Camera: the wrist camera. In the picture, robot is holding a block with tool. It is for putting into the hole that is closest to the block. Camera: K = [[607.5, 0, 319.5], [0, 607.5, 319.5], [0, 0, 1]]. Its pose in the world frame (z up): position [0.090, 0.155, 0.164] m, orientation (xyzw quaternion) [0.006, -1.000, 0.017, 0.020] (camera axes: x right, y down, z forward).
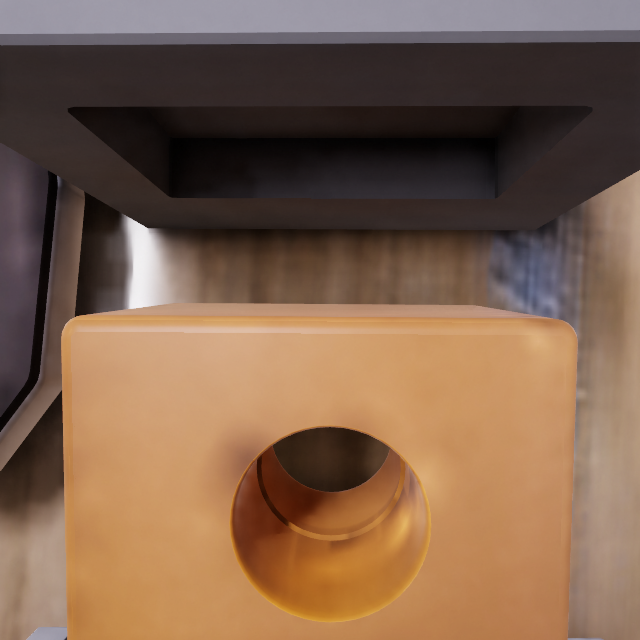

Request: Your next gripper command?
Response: Tilt the block's tail end 6° closer to the camera, pivoting on its leading end. Move the block 0.9 mm right and 2.2 mm farther from the camera. Then guide it straight in.
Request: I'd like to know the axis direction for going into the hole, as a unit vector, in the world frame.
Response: [0.00, -1.00, 0.00]
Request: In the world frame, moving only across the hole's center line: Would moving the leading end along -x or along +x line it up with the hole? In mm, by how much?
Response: 1.0 mm -x
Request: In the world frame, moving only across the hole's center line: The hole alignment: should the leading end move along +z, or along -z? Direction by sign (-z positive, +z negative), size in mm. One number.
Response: 2.2
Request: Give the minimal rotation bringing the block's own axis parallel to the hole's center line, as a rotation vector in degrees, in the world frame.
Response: [6, 0, -1]
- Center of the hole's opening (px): [329, 163]
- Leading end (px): [320, 309]
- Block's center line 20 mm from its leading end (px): [320, 458]
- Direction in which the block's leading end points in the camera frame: [0.01, -1.00, -0.06]
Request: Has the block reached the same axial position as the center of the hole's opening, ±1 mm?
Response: No
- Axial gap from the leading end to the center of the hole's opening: 20.0 mm
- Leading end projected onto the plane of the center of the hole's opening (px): [322, 158]
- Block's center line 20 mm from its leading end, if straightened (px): [319, 461]
